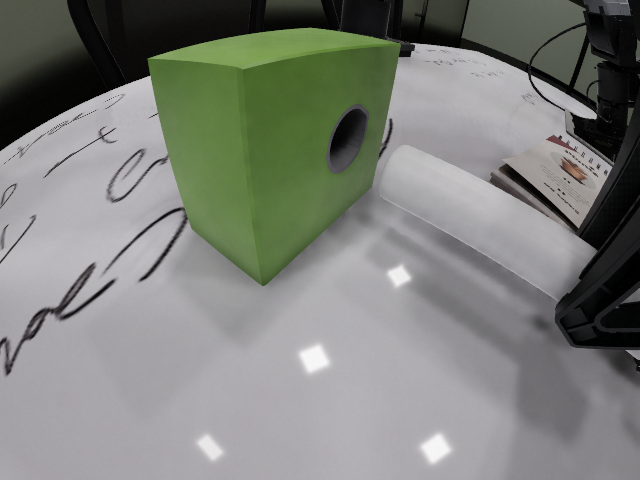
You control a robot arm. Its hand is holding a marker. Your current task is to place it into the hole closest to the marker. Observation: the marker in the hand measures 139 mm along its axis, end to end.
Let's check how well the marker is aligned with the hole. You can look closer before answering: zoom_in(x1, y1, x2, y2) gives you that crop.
zoom_in(230, 0, 550, 320)
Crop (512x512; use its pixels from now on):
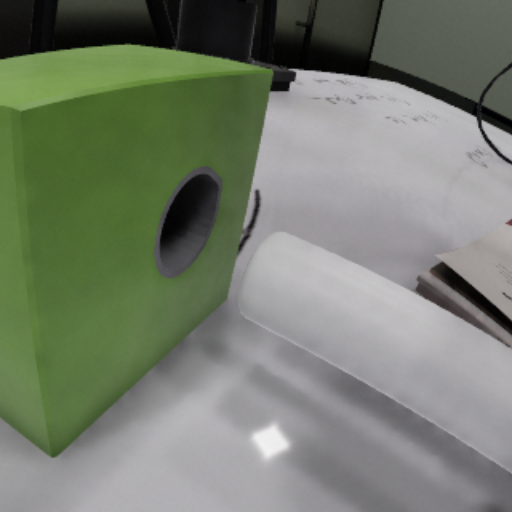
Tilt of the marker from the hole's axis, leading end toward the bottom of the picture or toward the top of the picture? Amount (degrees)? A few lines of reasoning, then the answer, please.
Leading end at (258, 272)
30 mm back along its center line: (412, 350)
If it were straight, that would be at (410, 350)
The difference has a component of 1.4 px toward the top of the picture
At about 5.98 px/mm, that's 1.4 / 5.98 = 0.2 mm
Its rear end leans asin(0.2 / 30) = 0° that way
Answer: 0 deg
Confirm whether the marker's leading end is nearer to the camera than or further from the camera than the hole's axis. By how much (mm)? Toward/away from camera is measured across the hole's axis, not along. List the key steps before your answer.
Leading end at (258, 272), hole at (191, 221)
Gap along the axis ≈ 11.5 mm
Pushed straight in, it lands at (204, 247)
Its miss has a component of 22.2 px further from the camera
Scale that way ≈ 2.28 px/mm
Offset = 22.2 / 2.28 = 9.7 mm
Answer: 9.7 mm further
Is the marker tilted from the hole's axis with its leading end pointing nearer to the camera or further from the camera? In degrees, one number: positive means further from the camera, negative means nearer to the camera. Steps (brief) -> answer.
If it were straight, the marker would be seen about 75° from end-on
It's seen about 70° from end-on
Its rear end leans 75 - 70 = 5° nearer to the camera, so its leading end points further from the camera
Answer: 5
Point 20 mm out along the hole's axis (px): (300, 269)
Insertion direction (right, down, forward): [-0.80, -0.48, 0.36]
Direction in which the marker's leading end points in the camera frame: [-0.76, -0.48, 0.43]
